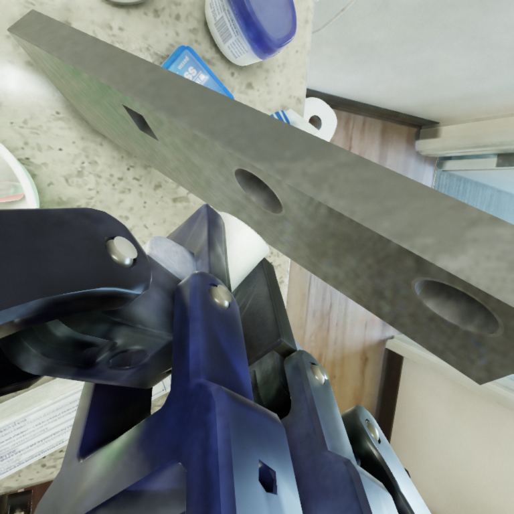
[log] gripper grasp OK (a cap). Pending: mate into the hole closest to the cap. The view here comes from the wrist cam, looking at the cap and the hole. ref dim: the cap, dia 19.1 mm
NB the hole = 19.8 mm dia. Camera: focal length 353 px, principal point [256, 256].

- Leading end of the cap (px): [244, 231]
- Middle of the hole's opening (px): [258, 192]
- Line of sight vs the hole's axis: 70.6 degrees
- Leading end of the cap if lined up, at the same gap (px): [229, 224]
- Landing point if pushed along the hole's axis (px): [274, 197]

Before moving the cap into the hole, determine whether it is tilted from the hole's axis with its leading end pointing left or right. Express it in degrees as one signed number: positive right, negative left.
-4.3

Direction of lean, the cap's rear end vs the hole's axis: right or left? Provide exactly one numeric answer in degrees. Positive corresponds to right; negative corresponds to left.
4.3

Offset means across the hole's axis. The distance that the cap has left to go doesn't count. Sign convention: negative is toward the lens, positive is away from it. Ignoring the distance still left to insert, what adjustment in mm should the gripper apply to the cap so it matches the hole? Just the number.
6.1

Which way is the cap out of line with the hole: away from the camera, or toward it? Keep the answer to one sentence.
It is out of line toward the camera.
